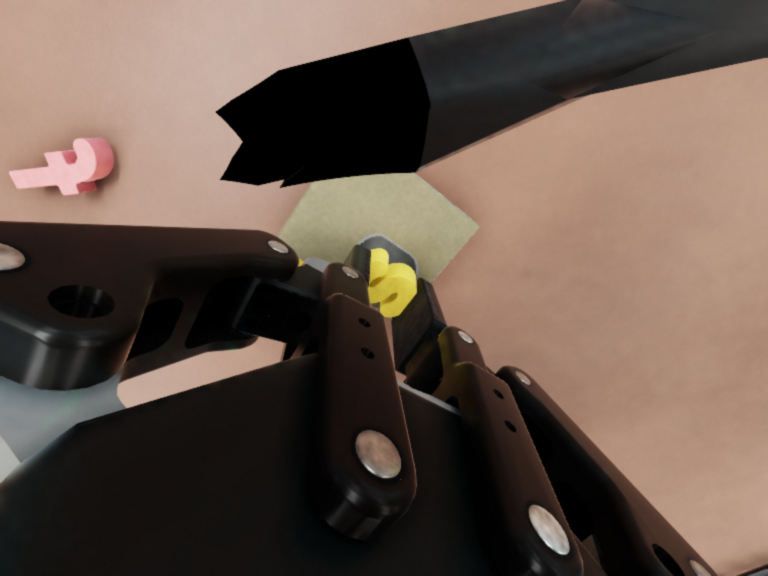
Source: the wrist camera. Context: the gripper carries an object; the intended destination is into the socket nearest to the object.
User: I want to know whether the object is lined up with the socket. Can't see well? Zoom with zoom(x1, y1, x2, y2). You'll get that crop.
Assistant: zoom(330, 230, 450, 350)
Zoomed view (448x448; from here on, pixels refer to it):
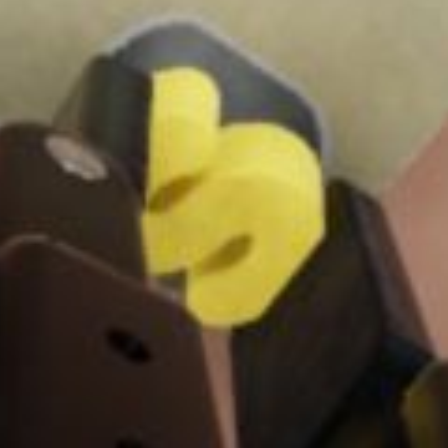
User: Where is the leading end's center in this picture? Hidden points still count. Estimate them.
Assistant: [203, 173]
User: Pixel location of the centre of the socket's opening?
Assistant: [199, 141]
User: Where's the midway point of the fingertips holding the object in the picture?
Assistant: [194, 200]
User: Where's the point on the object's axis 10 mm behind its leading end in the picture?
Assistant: [200, 222]
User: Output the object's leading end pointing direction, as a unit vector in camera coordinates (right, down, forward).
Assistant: [0.04, -0.52, 0.85]
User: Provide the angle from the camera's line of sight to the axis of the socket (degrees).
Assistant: 21
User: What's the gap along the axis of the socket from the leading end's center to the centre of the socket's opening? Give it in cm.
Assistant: 0.26 cm
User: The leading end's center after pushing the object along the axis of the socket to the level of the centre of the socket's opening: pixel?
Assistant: [202, 163]
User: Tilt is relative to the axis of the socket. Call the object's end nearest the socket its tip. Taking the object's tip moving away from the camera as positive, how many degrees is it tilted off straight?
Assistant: -7°
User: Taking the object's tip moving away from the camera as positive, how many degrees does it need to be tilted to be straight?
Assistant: 7°
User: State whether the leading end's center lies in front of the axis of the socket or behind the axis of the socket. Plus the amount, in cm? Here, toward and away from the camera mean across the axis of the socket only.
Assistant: 0.27 cm behind
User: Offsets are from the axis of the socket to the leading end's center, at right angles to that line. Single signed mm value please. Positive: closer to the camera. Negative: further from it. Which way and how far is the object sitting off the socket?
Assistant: -2.7
